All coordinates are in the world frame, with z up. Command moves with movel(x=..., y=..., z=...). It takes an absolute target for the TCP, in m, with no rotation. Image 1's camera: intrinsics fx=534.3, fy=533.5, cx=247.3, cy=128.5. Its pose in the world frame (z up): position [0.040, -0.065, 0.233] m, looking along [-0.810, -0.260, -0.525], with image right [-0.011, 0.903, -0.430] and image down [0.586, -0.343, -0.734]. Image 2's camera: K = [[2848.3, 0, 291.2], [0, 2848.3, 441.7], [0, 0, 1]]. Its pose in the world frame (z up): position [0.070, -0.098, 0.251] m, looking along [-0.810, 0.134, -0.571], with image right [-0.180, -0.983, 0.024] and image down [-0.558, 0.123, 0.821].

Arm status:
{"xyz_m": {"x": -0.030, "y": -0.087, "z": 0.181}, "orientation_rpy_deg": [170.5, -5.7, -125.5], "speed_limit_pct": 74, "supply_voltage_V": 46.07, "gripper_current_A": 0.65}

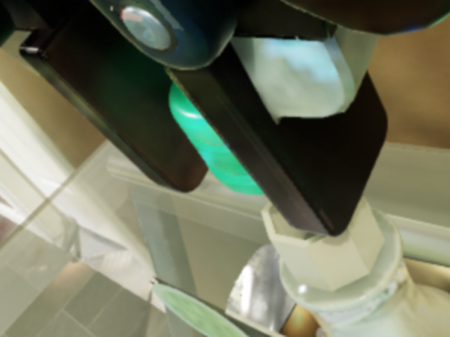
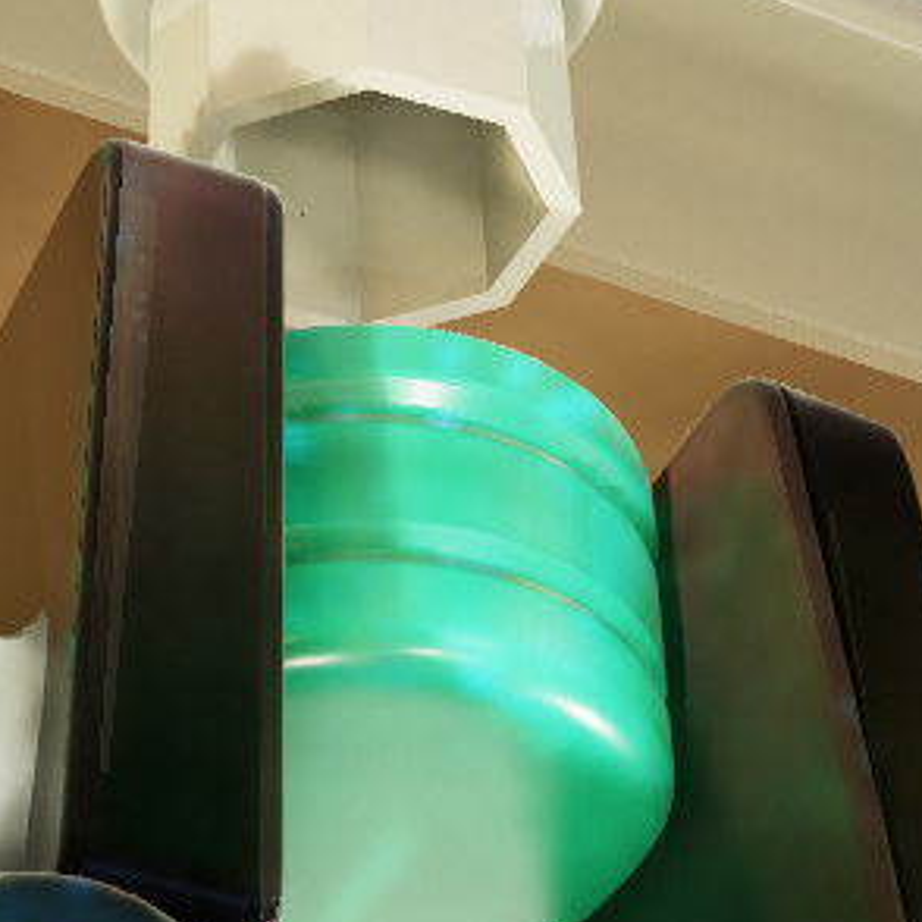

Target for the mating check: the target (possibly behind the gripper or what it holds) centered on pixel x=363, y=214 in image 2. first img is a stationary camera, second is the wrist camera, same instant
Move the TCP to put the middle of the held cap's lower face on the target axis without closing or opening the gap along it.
movel(x=-0.030, y=-0.088, z=0.181)
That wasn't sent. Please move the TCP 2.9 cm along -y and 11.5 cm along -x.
movel(x=-0.145, y=-0.116, z=0.181)
